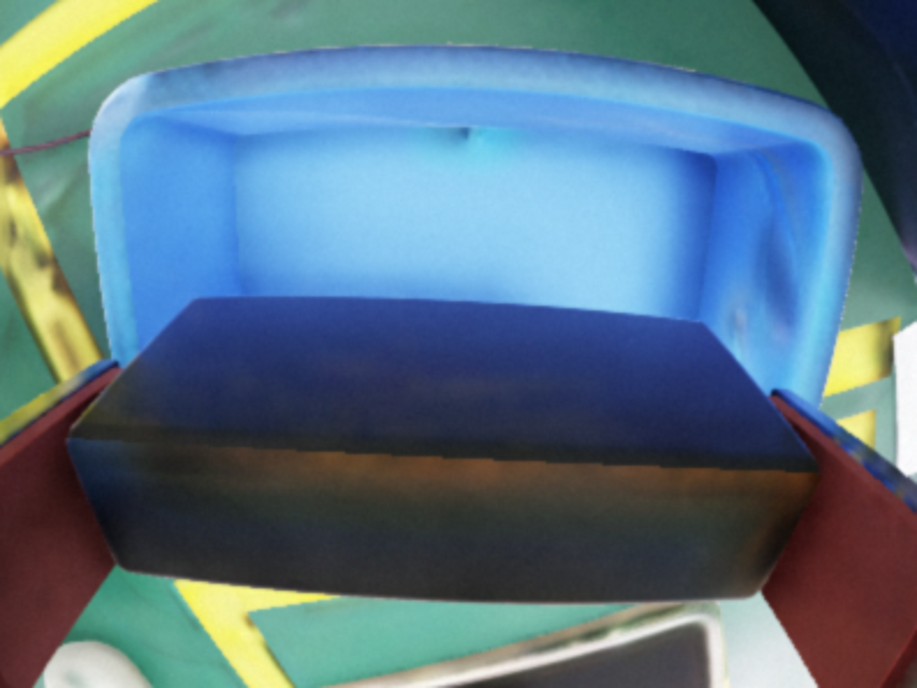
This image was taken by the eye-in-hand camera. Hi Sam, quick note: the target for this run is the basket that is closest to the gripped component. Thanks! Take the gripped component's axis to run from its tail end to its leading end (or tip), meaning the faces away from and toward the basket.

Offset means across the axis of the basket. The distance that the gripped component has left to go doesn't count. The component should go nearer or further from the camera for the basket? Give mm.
Nearer, 3.7 mm.

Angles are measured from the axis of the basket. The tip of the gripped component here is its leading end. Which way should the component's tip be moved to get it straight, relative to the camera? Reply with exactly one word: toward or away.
away

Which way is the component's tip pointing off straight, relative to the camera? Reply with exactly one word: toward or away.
toward

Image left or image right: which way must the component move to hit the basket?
Image right

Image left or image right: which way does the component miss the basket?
Image left

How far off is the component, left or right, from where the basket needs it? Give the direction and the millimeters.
4.5 mm left
